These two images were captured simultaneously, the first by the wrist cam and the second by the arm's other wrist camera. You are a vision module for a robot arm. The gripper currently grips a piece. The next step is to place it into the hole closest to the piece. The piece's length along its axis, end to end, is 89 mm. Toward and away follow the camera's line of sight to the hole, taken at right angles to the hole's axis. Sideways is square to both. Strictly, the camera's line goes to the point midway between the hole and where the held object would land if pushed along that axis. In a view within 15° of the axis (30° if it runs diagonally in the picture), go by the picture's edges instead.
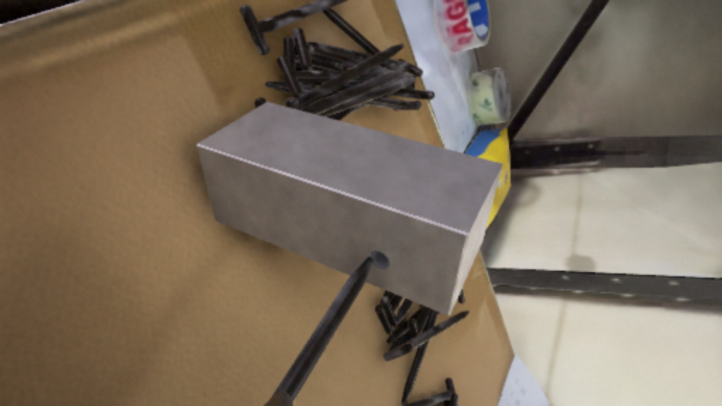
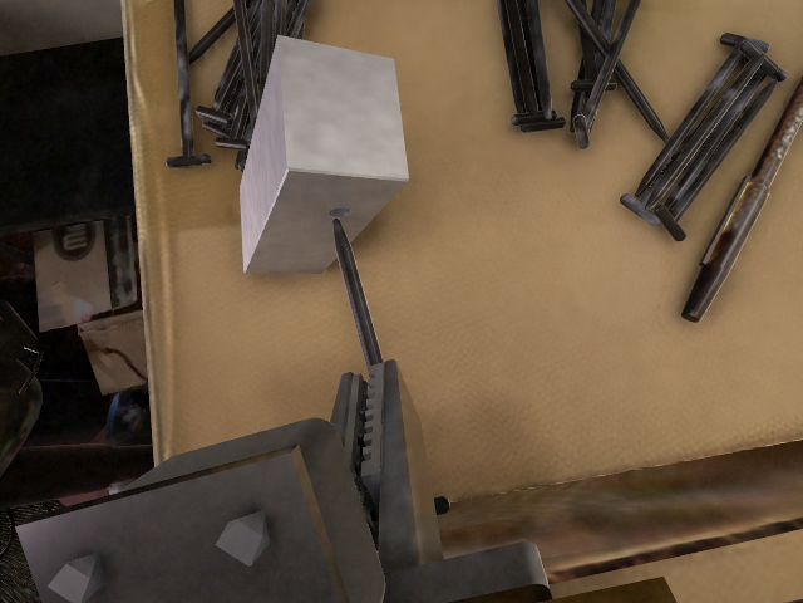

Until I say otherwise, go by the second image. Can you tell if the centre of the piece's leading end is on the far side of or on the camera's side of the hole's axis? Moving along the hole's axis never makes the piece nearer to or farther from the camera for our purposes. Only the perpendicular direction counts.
far side
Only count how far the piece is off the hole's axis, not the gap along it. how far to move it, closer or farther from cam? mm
closer, 2 mm
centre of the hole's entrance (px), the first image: [379, 260]
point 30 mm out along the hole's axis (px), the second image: [349, 311]
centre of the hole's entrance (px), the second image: [340, 212]
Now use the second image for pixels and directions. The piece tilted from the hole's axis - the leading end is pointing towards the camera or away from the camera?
towards
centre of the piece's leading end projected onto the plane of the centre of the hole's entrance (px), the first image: [373, 255]
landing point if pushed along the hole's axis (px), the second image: [335, 214]
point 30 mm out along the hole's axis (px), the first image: [325, 338]
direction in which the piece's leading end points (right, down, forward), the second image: [-0.27, -0.96, 0.10]
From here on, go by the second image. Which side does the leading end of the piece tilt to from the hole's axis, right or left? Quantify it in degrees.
left, 10°
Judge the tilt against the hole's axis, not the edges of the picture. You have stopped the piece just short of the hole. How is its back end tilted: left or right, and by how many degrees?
Right, 10°
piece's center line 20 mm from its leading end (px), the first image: [335, 314]
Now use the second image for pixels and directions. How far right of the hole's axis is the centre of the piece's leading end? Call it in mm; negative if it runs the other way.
-2
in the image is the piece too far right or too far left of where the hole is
too far left
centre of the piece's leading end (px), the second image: [335, 219]
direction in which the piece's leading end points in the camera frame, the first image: [0.48, -0.67, 0.57]
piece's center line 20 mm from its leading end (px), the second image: [353, 283]
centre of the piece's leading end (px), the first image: [371, 258]
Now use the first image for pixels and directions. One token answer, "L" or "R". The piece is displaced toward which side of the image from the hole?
L
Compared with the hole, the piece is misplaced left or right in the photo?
Left
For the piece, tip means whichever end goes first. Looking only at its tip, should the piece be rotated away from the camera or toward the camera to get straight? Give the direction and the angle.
Away from the camera, 11°
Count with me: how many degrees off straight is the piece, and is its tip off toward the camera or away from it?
11 degrees, toward the camera.
